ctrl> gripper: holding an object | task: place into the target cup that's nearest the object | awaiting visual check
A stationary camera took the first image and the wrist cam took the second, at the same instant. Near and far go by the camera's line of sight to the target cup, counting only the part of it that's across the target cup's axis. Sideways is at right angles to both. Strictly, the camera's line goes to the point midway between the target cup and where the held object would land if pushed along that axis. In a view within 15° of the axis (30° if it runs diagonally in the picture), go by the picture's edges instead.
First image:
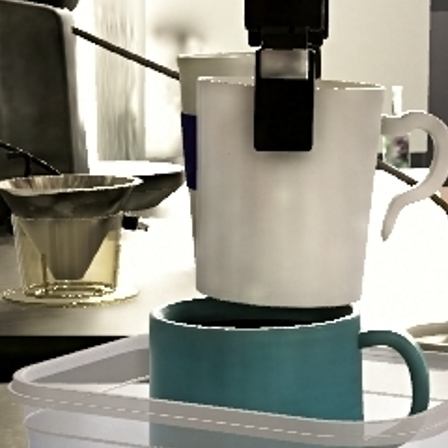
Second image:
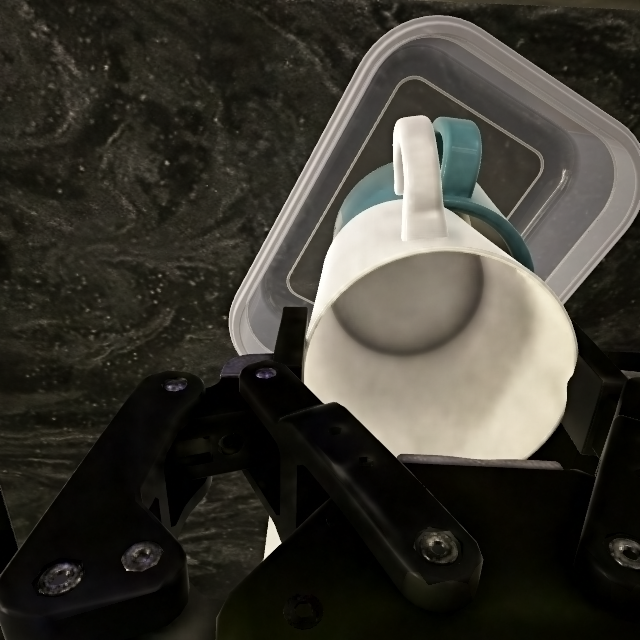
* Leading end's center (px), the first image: (278, 293)
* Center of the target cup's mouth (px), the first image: (254, 310)
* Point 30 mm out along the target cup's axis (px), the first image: (253, 233)
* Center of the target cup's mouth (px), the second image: (435, 297)
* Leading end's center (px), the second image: (403, 280)
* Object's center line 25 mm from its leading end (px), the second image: (410, 302)
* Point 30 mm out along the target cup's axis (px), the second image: (448, 330)
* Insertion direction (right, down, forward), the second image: [0.03, -0.45, 0.89]
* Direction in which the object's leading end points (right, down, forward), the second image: [0.03, -0.38, 0.92]
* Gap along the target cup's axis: 0.0043 m
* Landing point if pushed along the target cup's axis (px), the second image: (402, 276)
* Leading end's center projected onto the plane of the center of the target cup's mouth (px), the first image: (278, 304)
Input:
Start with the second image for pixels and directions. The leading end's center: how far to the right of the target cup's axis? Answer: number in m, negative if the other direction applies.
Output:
-0.0100
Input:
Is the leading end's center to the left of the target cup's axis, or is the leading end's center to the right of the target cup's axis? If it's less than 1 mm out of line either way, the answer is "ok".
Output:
Left
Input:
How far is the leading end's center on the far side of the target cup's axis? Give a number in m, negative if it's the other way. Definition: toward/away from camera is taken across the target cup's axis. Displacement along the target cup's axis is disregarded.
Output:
-0.0136
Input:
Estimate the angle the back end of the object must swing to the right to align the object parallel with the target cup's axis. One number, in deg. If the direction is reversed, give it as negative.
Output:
-1
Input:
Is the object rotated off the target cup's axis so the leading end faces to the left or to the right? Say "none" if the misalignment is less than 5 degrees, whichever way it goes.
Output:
none
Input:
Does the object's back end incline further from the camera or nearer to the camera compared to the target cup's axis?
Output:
Nearer
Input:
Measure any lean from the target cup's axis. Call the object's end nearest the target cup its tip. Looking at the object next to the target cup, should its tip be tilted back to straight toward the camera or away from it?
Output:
Its tip should be tilted back toward the camera.
